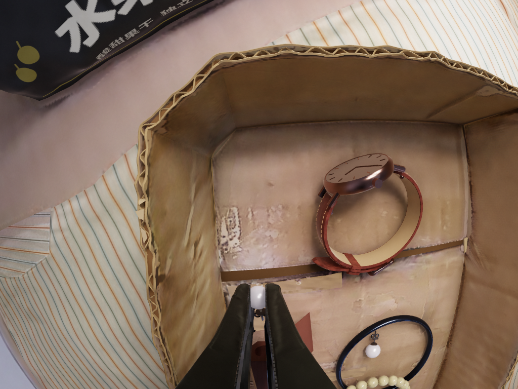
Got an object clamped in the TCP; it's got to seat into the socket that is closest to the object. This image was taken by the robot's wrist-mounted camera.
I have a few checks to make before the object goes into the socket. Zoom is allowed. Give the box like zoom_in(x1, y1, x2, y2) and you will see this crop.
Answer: zoom_in(210, 260, 330, 380)
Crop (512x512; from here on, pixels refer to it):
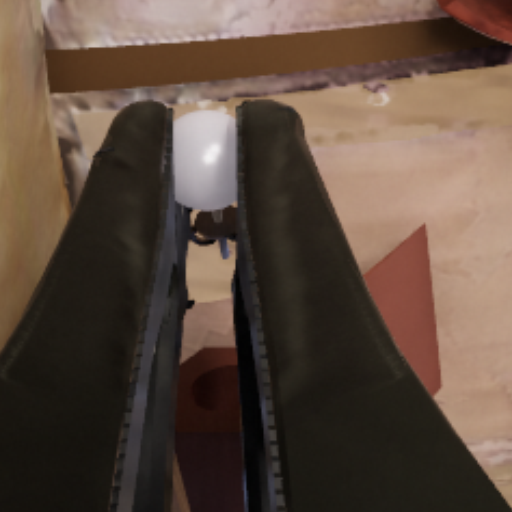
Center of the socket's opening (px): (227, 387)
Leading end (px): (226, 257)
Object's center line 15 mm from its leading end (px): (204, 148)
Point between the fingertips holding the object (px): (206, 143)
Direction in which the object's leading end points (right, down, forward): [0.14, 0.94, 0.32]
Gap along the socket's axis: 18 mm
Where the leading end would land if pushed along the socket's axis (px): (252, 392)
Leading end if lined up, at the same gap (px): (200, 254)
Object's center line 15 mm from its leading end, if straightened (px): (201, 126)

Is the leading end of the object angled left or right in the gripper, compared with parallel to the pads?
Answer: Right

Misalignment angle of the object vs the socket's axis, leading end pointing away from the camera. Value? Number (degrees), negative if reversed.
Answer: +15

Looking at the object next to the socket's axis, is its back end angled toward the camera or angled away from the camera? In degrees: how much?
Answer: Toward, 15 degrees

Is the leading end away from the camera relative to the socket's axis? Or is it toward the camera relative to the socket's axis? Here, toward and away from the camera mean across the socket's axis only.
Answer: Toward

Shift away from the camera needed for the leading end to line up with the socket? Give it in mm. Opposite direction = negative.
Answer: +2
